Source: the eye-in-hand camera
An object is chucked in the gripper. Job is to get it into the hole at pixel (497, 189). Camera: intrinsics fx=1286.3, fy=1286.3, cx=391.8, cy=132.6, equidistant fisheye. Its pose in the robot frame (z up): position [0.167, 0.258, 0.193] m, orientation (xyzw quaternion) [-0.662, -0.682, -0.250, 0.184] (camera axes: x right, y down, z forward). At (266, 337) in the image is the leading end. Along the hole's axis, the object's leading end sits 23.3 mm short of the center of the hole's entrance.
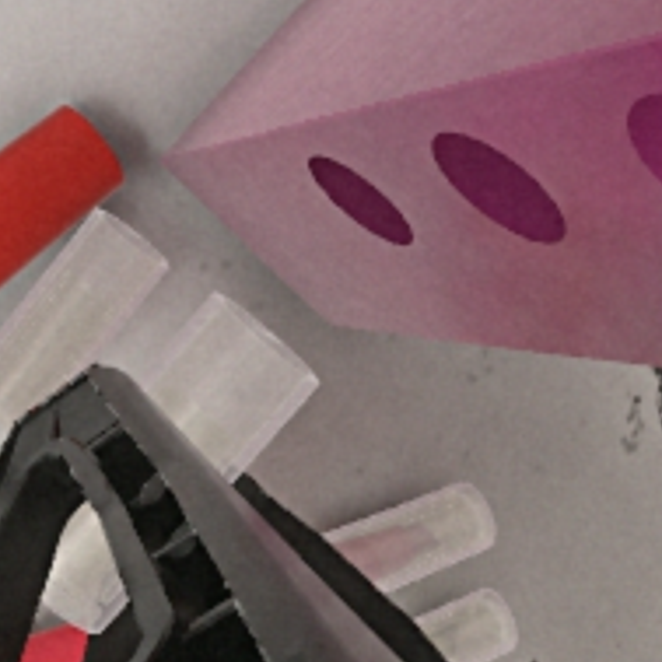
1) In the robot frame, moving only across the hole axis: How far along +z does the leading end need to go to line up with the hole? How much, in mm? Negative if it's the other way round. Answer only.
19.4
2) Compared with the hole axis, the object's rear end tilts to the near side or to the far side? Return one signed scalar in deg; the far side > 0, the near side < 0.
4
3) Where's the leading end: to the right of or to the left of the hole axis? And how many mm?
Left, 8.9 mm
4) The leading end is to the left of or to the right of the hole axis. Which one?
Left
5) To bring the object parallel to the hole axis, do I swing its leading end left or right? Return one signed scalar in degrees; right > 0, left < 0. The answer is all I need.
-2
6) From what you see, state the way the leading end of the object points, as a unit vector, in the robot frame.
[-0.73, 0.68, 0.08]
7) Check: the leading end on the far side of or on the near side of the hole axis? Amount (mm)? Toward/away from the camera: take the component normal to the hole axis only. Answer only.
Far side, 17.4 mm
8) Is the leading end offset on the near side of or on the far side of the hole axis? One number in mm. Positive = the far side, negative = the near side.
17.4
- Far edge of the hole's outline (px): (477, 209)
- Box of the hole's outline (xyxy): [431, 131, 566, 244]
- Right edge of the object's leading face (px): (320, 383)
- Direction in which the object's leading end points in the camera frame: [0.64, -0.72, 0.28]
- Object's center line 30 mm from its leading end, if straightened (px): (88, 552)
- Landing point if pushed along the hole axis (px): (396, 180)
